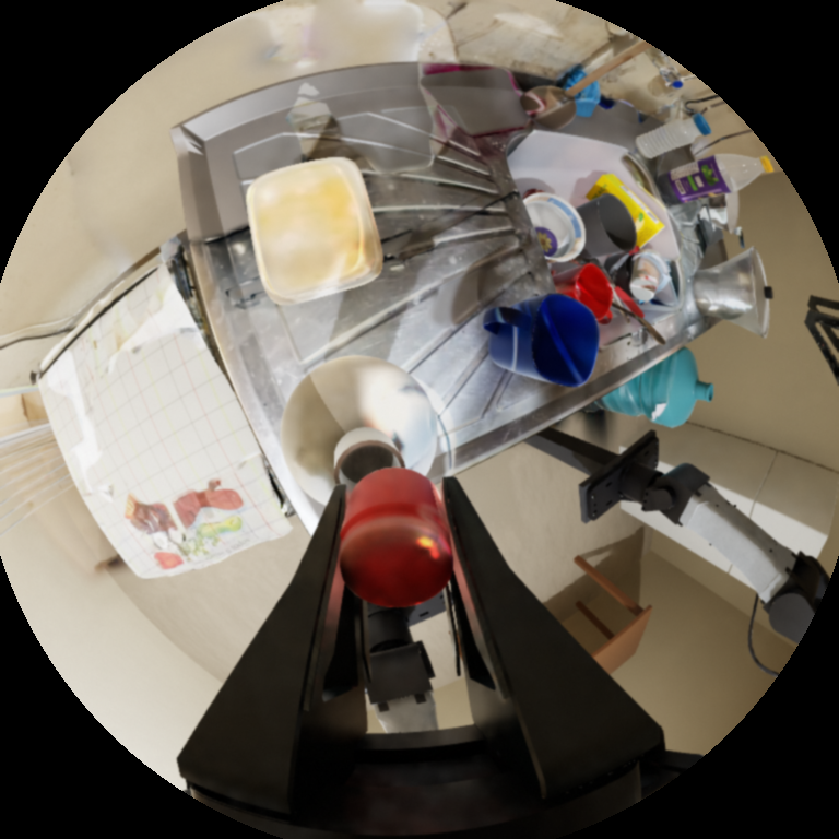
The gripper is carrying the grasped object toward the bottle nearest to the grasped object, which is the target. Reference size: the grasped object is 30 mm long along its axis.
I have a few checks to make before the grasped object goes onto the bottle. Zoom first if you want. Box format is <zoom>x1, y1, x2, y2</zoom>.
<zoom>290, 420, 490, 620</zoom>
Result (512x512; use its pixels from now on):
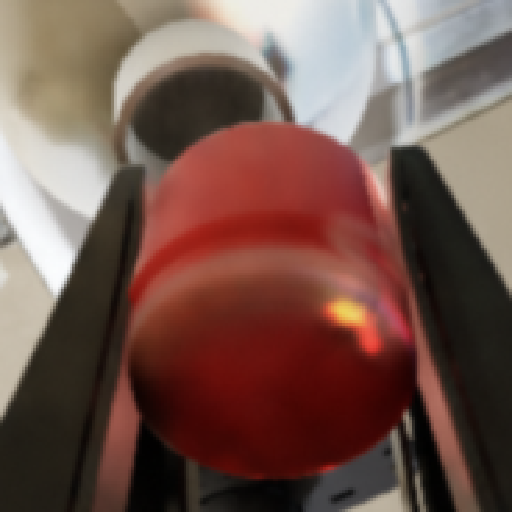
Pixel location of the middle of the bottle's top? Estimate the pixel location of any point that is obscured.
(206, 141)
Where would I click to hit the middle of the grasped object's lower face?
(269, 225)
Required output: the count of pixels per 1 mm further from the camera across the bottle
7.6
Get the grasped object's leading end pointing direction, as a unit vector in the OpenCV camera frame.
[-0.08, -0.24, 0.97]
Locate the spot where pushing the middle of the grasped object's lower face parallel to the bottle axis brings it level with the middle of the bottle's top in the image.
(258, 198)
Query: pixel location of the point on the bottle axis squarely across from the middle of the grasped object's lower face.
(213, 165)
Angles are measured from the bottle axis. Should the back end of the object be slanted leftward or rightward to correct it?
It should be slanted rightward.
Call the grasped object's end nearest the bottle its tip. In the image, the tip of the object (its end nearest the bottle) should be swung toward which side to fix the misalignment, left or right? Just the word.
left
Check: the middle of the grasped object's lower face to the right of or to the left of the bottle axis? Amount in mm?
3.8 mm right
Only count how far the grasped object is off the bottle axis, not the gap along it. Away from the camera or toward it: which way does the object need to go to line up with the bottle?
toward
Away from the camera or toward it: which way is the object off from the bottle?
away
